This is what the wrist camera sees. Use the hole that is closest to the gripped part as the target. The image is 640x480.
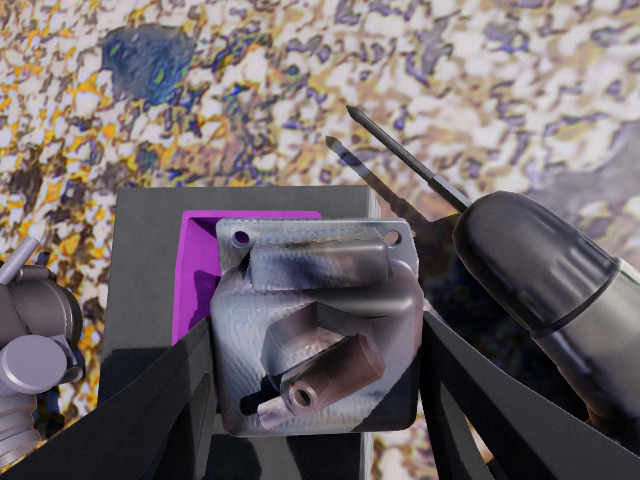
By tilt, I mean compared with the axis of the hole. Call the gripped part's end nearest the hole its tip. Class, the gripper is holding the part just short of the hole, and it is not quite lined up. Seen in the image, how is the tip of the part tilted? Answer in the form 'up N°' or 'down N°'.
up 25°
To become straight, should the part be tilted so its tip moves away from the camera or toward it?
It should be tilted so its tip moves toward the camera.
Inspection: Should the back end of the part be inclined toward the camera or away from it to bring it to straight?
The back end should be inclined 8° away from the camera.
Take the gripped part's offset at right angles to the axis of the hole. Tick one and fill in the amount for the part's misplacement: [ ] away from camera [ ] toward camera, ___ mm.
Toward camera, 31.4 mm
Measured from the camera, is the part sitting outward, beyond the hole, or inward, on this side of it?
Inward
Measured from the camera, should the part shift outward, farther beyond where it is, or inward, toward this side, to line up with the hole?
Outward
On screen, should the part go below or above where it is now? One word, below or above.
above
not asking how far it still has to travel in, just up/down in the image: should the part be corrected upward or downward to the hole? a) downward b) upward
b
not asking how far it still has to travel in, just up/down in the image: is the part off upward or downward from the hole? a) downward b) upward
a
